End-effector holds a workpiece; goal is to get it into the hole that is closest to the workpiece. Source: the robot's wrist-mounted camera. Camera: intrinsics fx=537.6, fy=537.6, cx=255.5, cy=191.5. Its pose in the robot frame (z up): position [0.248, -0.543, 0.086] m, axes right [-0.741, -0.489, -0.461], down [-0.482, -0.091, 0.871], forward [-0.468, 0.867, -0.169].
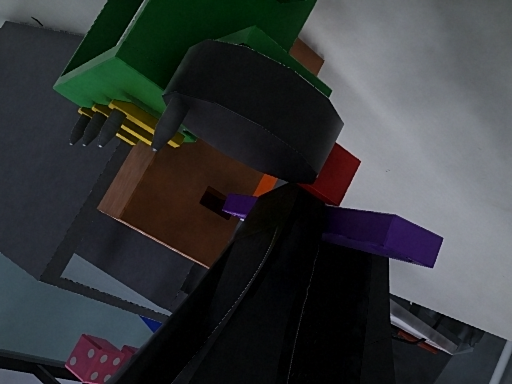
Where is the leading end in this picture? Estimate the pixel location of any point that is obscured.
(241, 208)
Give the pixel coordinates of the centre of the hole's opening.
(218, 203)
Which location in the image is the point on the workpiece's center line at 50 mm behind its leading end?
(317, 223)
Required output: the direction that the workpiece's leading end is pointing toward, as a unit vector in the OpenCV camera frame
[-0.39, -0.04, 0.92]
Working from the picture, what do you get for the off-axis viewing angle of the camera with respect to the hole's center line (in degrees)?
26°
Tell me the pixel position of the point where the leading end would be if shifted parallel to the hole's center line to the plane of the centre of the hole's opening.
(229, 205)
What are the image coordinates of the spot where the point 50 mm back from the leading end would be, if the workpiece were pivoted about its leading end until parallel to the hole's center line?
(337, 232)
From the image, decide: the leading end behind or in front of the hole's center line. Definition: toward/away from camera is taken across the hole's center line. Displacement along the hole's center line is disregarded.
Behind
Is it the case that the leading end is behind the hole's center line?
Yes
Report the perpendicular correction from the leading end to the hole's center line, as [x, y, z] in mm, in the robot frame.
[3.8, 0.0, 1.2]
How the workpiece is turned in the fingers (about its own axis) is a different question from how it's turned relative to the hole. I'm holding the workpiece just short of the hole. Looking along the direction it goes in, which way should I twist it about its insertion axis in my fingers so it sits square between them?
Clockwise
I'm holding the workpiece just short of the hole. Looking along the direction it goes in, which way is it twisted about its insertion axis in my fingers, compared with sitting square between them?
Counterclockwise
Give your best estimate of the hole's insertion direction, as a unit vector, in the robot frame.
[0.00, 1.00, 0.00]
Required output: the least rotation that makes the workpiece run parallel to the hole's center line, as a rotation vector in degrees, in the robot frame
[1, 0, -7]
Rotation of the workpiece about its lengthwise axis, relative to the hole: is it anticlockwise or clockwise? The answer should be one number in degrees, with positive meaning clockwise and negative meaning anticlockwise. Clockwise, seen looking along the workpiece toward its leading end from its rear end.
-7
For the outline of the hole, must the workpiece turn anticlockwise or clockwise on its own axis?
Clockwise
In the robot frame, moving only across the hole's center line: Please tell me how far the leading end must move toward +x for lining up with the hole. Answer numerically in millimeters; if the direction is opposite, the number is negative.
3.8
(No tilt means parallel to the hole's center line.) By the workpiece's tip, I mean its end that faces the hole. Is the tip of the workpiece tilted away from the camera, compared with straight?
Yes
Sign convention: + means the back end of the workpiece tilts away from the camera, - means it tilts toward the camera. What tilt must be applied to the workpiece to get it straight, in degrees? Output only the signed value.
+7
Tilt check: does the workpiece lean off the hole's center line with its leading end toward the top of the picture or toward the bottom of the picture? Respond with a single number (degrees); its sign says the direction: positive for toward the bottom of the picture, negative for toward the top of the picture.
1
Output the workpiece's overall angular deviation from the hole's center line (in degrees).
7°
